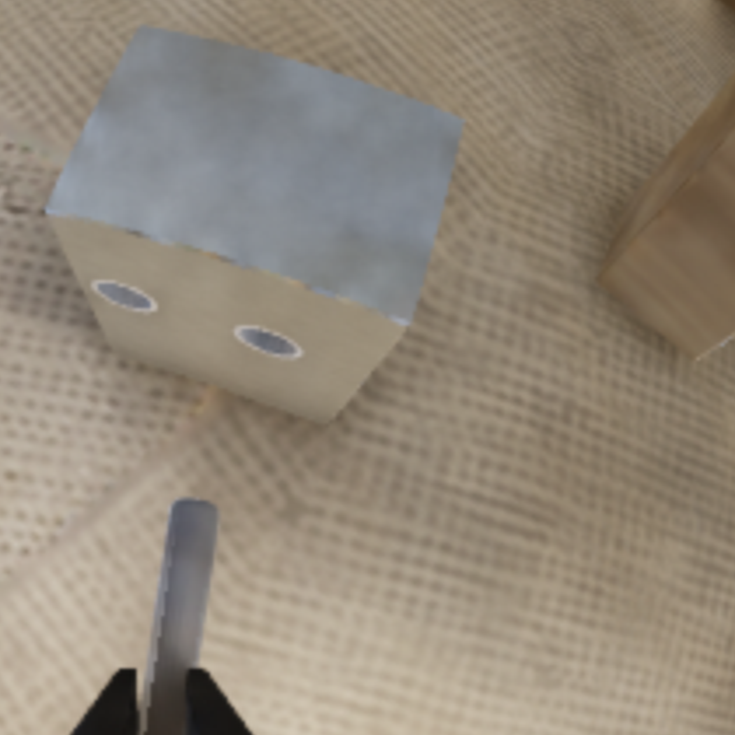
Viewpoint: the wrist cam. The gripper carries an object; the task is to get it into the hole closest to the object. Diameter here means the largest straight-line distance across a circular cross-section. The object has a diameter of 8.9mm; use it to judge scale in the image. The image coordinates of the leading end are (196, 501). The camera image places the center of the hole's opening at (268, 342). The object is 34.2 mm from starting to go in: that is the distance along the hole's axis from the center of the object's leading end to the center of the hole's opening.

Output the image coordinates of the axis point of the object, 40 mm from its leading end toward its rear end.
(162, 729)

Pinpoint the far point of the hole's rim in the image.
(264, 351)

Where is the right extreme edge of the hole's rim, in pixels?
(296, 352)

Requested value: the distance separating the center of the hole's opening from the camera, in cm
13.5 cm

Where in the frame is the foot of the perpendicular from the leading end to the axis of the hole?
(208, 508)

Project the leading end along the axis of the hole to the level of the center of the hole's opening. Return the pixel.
(259, 325)

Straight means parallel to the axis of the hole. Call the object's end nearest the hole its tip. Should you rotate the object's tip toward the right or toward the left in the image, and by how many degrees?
Toward the right, 11°

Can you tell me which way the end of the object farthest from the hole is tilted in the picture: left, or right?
Right

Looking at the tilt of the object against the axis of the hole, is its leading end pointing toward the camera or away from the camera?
away

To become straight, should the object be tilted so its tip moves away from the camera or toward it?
It should be tilted so its tip moves toward the camera.

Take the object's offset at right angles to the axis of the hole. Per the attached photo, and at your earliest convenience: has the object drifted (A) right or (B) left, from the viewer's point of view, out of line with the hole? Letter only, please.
B

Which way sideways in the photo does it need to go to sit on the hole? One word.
right

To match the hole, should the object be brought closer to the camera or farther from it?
Farther

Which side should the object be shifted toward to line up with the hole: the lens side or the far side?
the far side
